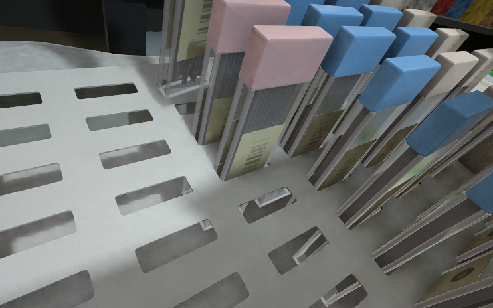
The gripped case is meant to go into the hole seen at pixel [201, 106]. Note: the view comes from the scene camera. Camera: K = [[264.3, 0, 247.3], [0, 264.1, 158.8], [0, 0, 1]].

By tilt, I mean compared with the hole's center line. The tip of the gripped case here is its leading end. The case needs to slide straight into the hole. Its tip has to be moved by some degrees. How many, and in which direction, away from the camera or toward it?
9.8 degrees, toward the camera.
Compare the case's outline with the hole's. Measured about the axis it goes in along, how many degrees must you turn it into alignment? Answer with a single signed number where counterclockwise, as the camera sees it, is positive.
-11.8 degrees
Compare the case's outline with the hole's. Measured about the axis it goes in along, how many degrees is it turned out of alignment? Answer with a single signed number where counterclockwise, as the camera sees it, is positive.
+11.8 degrees
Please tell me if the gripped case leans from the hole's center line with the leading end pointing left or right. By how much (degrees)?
3.2° left
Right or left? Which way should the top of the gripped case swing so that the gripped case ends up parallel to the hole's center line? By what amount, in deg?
3.2° left
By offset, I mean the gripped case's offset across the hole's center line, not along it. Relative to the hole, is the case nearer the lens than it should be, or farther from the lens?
Farther
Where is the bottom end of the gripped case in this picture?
[185, 86]
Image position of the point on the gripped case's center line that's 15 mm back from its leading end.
[193, 48]
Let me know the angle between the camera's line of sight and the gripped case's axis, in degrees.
45.6
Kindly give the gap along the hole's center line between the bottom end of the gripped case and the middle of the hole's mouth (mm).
6.1
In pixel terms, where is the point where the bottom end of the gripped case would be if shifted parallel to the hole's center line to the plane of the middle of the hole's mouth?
[184, 101]
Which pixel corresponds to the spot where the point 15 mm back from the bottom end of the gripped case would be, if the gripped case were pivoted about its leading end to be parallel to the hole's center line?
[191, 42]
